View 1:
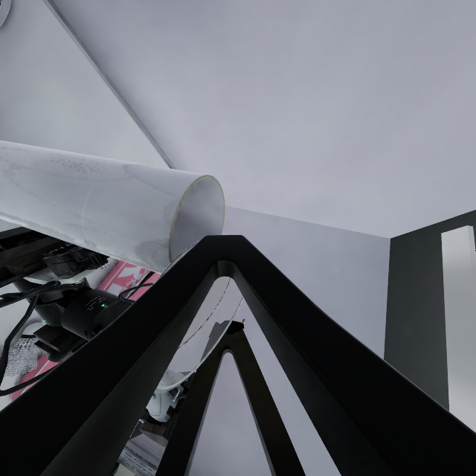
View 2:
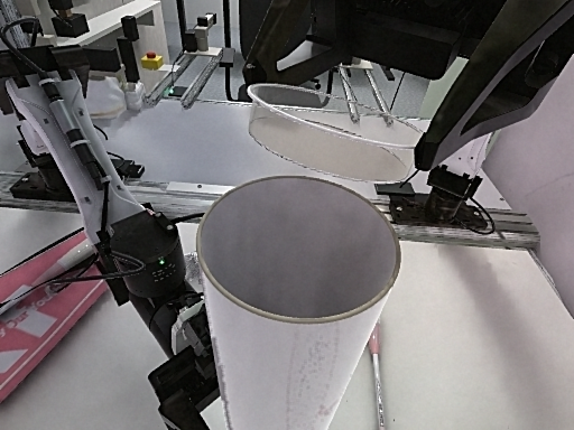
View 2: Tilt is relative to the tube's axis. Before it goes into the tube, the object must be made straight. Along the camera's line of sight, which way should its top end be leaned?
Toward the camera

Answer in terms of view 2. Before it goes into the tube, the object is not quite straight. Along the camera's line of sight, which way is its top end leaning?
Away from the camera

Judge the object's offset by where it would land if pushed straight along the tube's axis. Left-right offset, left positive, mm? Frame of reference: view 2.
-5.2 mm

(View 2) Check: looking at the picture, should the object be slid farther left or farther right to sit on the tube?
Farther left

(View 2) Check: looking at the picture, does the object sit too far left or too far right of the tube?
Too far right

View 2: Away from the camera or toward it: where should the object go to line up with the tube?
Toward it

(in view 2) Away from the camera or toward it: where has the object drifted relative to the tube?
Away from it

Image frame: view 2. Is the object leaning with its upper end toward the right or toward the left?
Its upper end is leaning toward the right.

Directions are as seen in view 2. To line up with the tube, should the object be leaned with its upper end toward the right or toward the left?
Its upper end should be leaned toward the left.

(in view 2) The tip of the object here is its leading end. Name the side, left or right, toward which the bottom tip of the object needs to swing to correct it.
right
